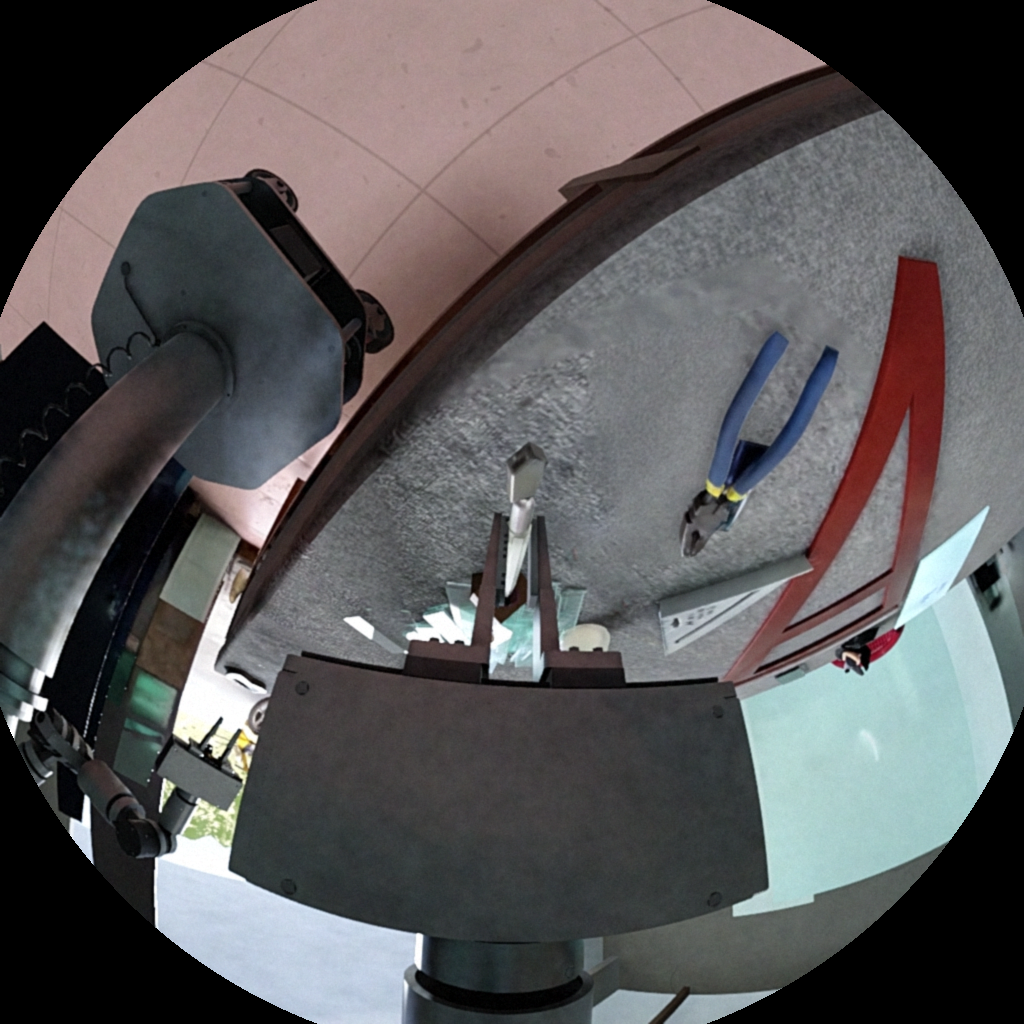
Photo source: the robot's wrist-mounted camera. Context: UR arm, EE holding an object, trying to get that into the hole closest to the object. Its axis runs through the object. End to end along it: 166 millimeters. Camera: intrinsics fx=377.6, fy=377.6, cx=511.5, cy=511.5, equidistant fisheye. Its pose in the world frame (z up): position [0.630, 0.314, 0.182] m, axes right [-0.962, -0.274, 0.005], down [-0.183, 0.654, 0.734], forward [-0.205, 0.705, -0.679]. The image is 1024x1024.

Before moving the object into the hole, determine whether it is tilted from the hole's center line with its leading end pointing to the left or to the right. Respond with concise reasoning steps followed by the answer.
Leading end at (505,592)
50 mm back along its center line: (510,570)
If it were straight, that would be at (517,583)
The difference has a component of 6.8 px to the left
At about 1.67 px/mm, that's 6.8 / 1.67 = 4.1 mm
Its back end leans asin(4.1 / 50) = 5° that way, so its leading end points to the right
Answer: right
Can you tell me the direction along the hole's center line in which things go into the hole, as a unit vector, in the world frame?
[-0.10, 0.91, -0.41]
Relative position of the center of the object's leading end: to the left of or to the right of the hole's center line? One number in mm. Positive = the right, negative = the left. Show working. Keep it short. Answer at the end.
Leading end at (505,592), hole at (507,595)
Gap along the axis ≈ 1.4 mm
Pushed straight in, it lands at (505,592)
Its miss has a component of 1.9 px to the left
Scale that way ≈ 1.38 px/mm
Offset = 1.9 / 1.38 = 1.4 mm
Answer: -1.4
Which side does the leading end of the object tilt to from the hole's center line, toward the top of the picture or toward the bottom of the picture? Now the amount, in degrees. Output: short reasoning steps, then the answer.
Leading end at (505,592)
50 mm back along its center line: (510,570)
If it were straight, that would be at (517,583)
The difference has a component of 13.3 px toward the top of the picture
At about 1.67 px/mm, that's 13.3 / 1.67 = 8.0 mm
Its back end leans asin(8.0 / 50) = 9° that way, so its leading end points toward the bottom of the picture
Answer: 9° down
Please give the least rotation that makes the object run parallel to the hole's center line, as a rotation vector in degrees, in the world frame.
[-9, -3, -5]
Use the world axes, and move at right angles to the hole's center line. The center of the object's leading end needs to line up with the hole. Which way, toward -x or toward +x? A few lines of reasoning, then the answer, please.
Move to the right ≈ 1.4 mm, along [-0.99, -0.14, -0.06]
Move toward the bottom of the picture ≈ 2.1 mm, along [-0.11, 0.40, 0.91]
x: 1.4 × -0.99 + 2.1 × -0.11 = -1.6 mm
Answer: -x
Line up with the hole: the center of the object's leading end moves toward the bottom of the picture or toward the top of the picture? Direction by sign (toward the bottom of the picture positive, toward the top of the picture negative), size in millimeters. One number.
+2.1
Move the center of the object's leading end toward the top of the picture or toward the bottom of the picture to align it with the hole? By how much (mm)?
2.1 mm down
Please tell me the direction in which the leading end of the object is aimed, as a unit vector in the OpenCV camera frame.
[-0.07, 0.46, 0.88]
